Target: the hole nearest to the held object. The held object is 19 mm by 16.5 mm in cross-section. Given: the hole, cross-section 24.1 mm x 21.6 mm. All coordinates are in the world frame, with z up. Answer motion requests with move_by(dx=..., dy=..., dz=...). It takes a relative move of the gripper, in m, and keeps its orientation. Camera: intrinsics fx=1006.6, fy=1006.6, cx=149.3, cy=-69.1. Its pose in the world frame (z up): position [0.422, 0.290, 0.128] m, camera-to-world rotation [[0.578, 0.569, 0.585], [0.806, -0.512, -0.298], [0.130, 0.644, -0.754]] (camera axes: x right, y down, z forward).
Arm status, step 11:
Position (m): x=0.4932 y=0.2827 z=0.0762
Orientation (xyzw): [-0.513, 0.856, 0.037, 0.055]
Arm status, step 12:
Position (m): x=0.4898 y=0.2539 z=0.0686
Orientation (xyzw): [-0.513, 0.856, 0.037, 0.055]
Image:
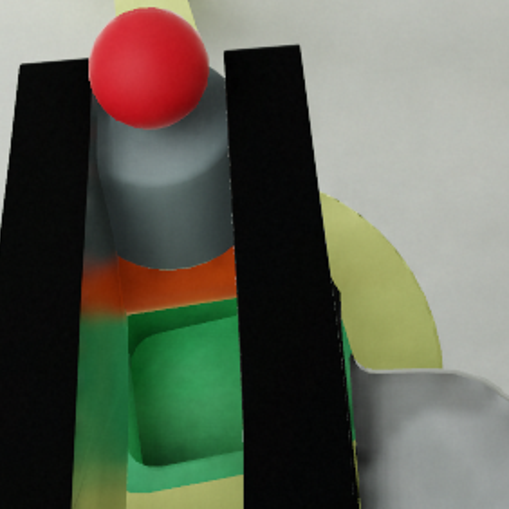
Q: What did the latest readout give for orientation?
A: [-0.513, 0.856, 0.037, 0.055]

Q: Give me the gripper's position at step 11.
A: x=0.4932 y=0.2827 z=0.0762

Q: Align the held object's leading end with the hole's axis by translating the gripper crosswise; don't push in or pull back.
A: move_by(dx=0.0000, dy=0.0001, dz=0.0004)

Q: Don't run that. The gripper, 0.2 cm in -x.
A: move_by(dx=-0.0020, dy=0.0000, dz=0.0000)
